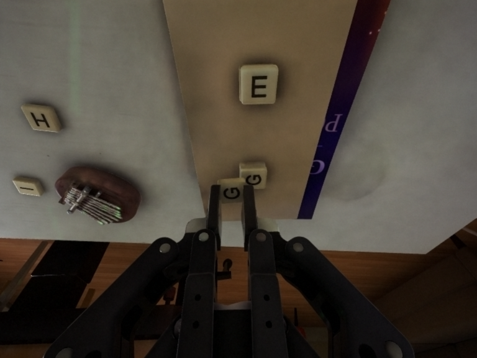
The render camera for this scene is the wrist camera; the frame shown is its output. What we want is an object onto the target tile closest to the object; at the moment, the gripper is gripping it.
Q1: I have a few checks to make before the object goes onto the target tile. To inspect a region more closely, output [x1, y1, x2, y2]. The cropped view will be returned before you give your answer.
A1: [200, 110, 320, 230]
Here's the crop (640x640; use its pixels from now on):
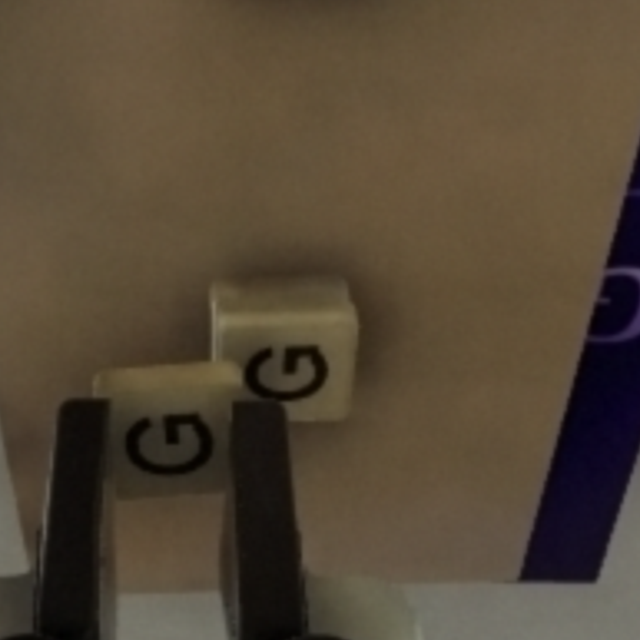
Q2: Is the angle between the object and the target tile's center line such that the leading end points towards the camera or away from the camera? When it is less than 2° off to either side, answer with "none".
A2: away
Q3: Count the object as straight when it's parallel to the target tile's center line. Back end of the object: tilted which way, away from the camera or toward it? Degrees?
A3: Toward the camera, 6.4°
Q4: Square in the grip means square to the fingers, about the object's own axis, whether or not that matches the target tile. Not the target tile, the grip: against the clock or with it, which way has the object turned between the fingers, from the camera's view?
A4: against
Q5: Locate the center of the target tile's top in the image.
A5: (287, 376)
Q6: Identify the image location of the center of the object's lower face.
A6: (173, 421)
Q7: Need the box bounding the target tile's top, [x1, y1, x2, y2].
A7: [218, 322, 361, 426]
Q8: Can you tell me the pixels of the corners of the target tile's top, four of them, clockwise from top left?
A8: (218, 325), (361, 322), (350, 423), (218, 426)
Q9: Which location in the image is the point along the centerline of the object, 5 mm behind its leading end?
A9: (173, 445)
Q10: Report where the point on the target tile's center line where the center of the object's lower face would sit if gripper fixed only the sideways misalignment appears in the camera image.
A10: (291, 419)
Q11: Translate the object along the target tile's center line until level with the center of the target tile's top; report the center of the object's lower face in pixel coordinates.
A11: (173, 378)
